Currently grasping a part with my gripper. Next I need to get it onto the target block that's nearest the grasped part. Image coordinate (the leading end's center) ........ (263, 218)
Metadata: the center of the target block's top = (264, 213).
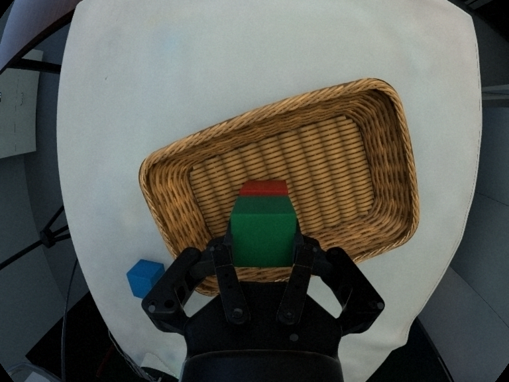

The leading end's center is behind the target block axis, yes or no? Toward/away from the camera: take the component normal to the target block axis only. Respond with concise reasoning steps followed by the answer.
Leading end at (263, 218), target block at (264, 213)
Gap along the axis ≈ 8.4 mm
Pushed straight on, it lands at (263, 215)
Its miss has a component of 2.2 px away from the viewer
Scale that way ≈ 0.9 px/mm
Offset = 2.2 / 0.9 = 2.4 mm
=> Yes

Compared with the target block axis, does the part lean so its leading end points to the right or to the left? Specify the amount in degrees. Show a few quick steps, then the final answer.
Leading end at (263, 218)
30 mm back along its center line: (263, 232)
If it were straight, that would be at (261, 232)
The difference has a component of 2.1 px to the right
At about 1.16 px/mm, that's 2.1 / 1.16 = 1.8 mm
Its back end leans asin(1.8 / 30) = 3° that way, so its leading end points to the left
=> Left, 3°

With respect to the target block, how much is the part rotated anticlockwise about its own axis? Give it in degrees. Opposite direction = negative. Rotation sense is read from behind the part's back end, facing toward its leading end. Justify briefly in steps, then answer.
Across its leading end, its midline runs from (238, 218) to (288, 218)
Matched to the target block, that would run from (238, 219) to (288, 218)
So it's rolled about 1° clockwise
=> -1

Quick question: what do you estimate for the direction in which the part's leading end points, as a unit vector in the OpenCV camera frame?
[0.04, -0.26, 0.97]

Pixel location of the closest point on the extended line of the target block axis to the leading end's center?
(263, 216)
